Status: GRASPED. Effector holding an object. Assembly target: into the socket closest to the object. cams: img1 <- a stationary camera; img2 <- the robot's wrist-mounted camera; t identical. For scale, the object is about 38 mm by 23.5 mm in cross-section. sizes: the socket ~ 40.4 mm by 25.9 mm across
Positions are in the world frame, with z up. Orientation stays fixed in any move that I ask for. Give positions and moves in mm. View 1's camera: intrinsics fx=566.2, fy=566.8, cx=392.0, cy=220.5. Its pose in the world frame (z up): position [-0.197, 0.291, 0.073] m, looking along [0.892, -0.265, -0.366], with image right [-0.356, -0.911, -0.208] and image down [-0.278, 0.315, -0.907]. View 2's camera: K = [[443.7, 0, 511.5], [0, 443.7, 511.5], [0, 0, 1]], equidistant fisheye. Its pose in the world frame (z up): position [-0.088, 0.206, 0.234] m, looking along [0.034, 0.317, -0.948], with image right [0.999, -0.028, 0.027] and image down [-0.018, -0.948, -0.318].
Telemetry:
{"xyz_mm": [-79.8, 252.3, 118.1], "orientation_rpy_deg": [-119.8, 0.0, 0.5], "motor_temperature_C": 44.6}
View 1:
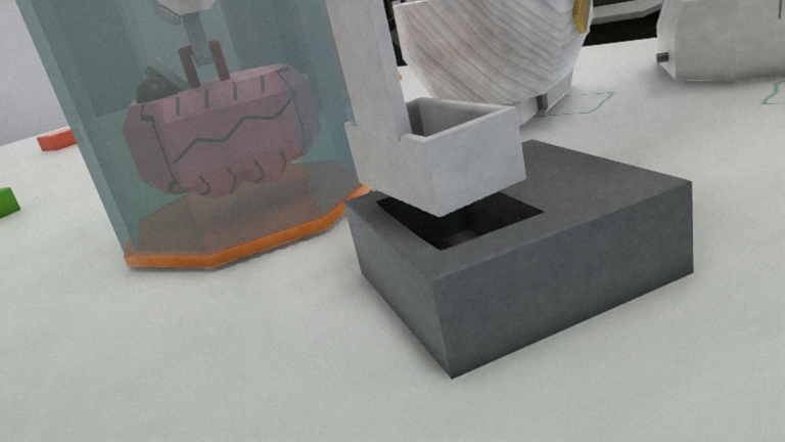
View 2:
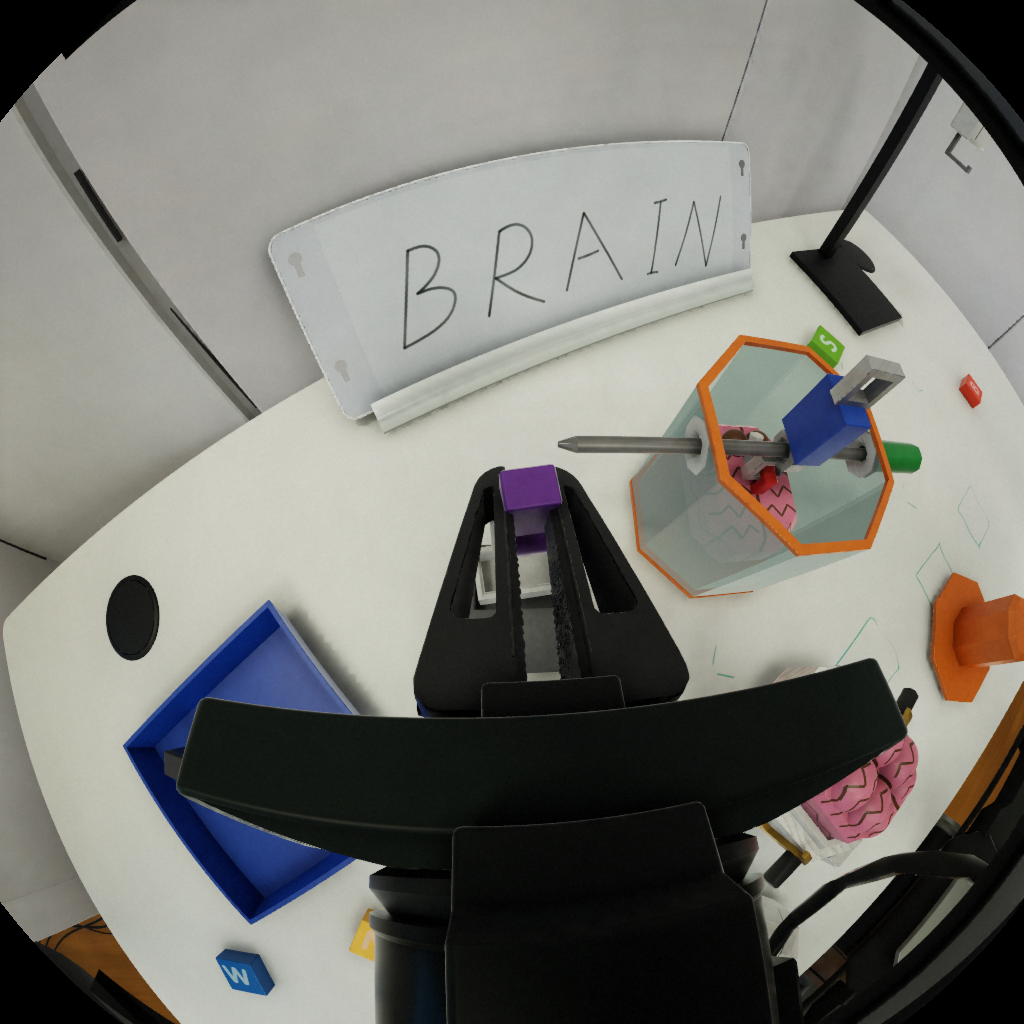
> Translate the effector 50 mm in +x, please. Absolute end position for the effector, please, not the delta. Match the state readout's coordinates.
[-29.8, 252.3, 118.1]
